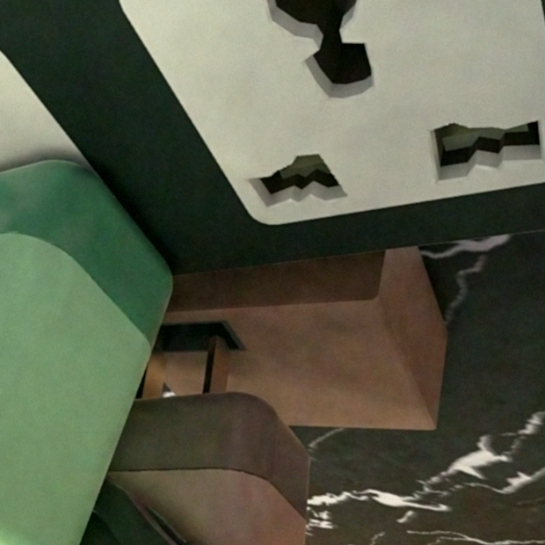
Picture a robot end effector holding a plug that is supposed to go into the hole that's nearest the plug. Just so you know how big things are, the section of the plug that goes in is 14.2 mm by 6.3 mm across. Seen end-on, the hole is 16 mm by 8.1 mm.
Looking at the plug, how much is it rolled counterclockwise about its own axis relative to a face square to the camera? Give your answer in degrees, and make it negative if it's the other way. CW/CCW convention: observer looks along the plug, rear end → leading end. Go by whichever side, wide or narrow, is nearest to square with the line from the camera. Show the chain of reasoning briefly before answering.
Across its leading end, its midline runs from (153, 349) to (225, 340)
Square to the camera, that would run from (149, 338) to (228, 351)
So it's rolled about 30° counterclockwise
Final answer: 30
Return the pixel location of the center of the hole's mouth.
(190, 337)
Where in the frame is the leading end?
(188, 344)
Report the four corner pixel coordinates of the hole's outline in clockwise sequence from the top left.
(143, 326), (221, 322), (240, 348), (163, 351)
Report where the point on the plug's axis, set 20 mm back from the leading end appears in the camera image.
(172, 449)
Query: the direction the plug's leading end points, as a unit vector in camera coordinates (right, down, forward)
[0.16, -0.86, 0.48]
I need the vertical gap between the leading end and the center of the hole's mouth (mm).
1.6
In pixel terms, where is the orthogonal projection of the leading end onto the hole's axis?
(188, 345)
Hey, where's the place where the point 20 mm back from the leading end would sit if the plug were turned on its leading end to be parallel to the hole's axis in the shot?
(156, 445)
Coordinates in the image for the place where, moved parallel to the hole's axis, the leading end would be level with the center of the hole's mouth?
(190, 337)
